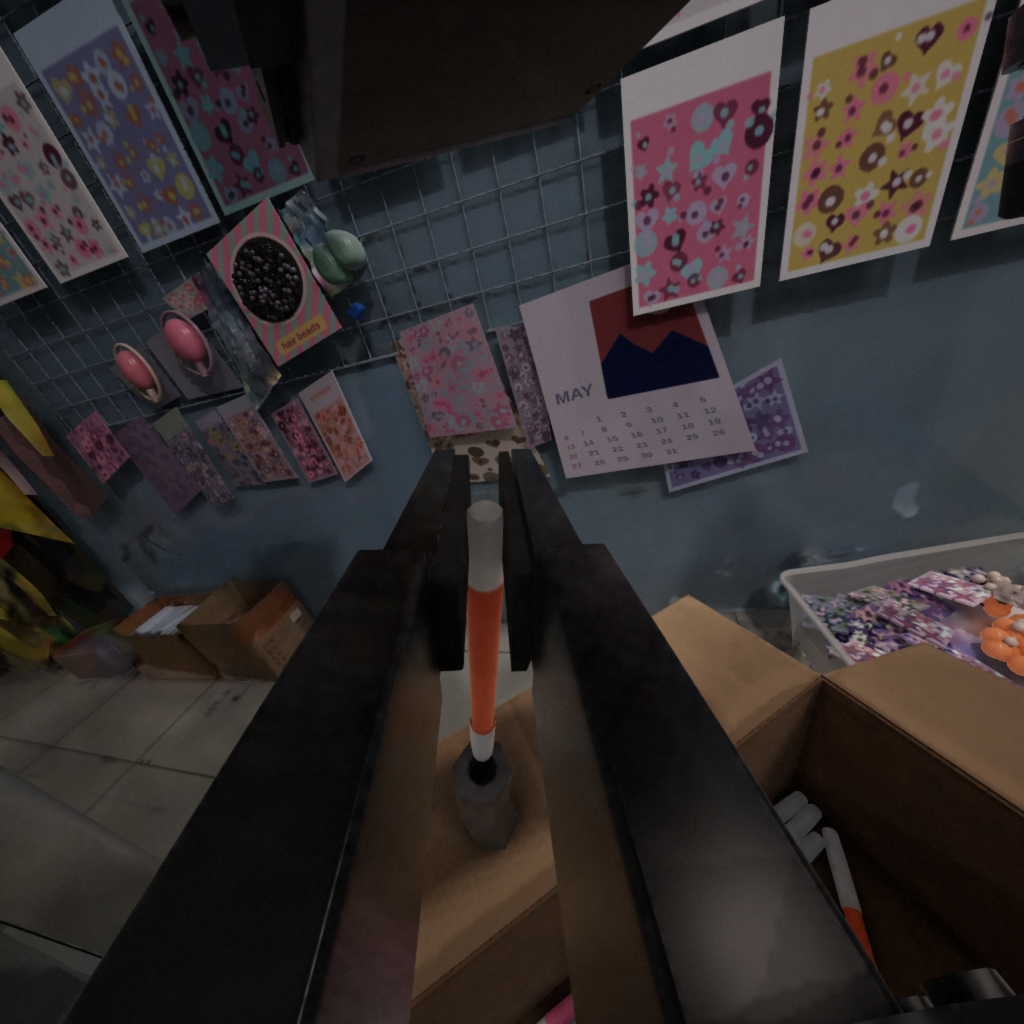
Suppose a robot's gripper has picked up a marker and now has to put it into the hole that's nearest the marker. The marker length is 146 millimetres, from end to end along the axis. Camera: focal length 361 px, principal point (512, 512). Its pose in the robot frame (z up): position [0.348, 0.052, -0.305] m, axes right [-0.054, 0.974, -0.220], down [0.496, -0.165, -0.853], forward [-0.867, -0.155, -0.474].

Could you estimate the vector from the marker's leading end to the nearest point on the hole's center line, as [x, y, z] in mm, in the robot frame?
[2.5, 0.4, -0.3]

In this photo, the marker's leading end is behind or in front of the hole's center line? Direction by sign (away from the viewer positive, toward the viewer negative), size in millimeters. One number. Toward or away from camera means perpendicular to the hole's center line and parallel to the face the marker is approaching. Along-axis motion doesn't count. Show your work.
Leading end at (482, 751), hole at (482, 768)
Gap along the axis ≈ 11.0 mm
Pushed straight in, it lands at (482, 762)
Its miss has a component of 6.3 px away from the viewer
Scale that way ≈ 2.48 px/mm
Offset = 6.3 / 2.48 = 2.5 mm
=> 2.5

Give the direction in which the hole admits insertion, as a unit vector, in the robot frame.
[-0.07, -0.28, -0.96]

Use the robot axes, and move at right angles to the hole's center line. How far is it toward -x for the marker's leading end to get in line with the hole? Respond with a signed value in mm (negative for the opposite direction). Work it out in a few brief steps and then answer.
Move to the right ≈ 0.2 mm, along [-0.08, 0.96, -0.28]
Move away from the viewer ≈ -2.5 mm, along [-0.99, -0.06, 0.09]
x: 0.2 × -0.08 + -2.5 × -0.99 = 2.5 mm
=> -2.5

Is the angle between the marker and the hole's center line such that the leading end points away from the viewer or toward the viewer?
Away

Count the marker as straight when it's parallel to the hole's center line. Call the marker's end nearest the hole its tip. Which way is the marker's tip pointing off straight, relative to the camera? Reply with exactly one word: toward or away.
away
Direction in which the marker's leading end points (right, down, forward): [-0.06, 0.73, 0.68]
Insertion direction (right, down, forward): [-0.06, 0.83, 0.56]
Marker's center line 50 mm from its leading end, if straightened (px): (484, 688)
